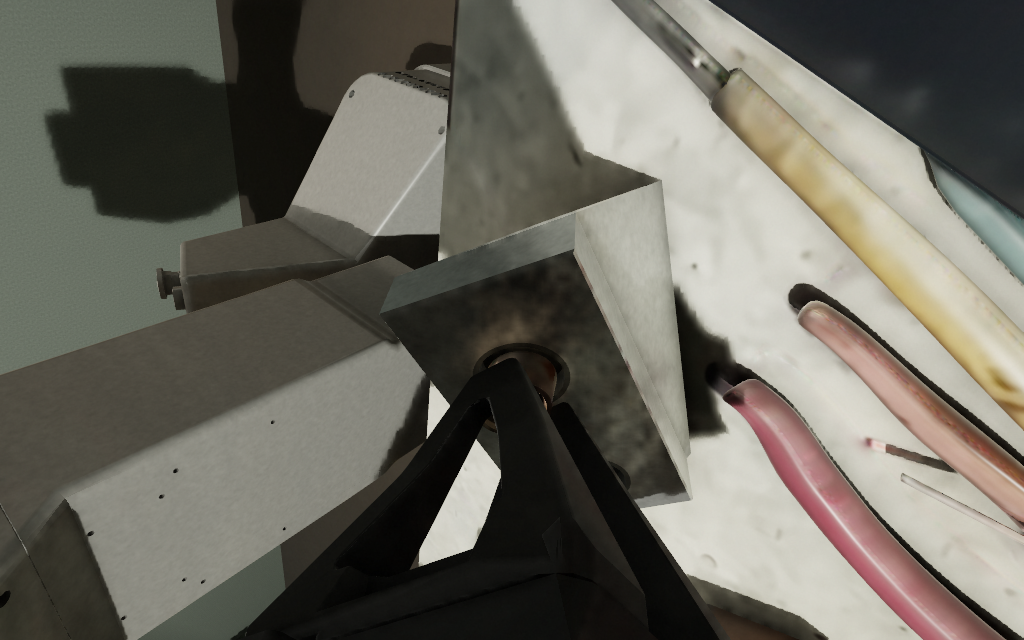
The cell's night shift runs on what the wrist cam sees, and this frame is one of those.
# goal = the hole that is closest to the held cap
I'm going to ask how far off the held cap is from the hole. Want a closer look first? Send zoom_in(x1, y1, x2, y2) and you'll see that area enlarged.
zoom_in(410, 230, 590, 410)
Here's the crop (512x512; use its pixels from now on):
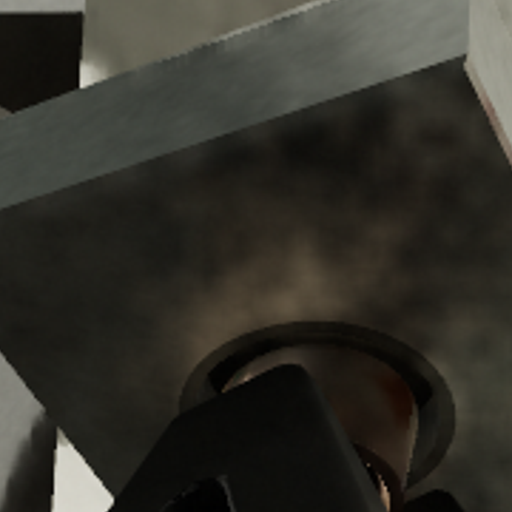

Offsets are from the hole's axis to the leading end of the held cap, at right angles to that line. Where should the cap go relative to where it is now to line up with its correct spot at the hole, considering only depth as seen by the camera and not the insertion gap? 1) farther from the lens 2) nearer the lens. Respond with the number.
1

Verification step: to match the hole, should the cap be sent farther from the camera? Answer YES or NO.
YES
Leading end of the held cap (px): (316, 414)
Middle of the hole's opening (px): (315, 420)
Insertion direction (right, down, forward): [0.10, -0.65, 0.76]
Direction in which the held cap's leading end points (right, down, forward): [0.09, -0.64, 0.76]
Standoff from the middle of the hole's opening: 0.6 mm
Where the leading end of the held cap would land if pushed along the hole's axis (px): (316, 409)
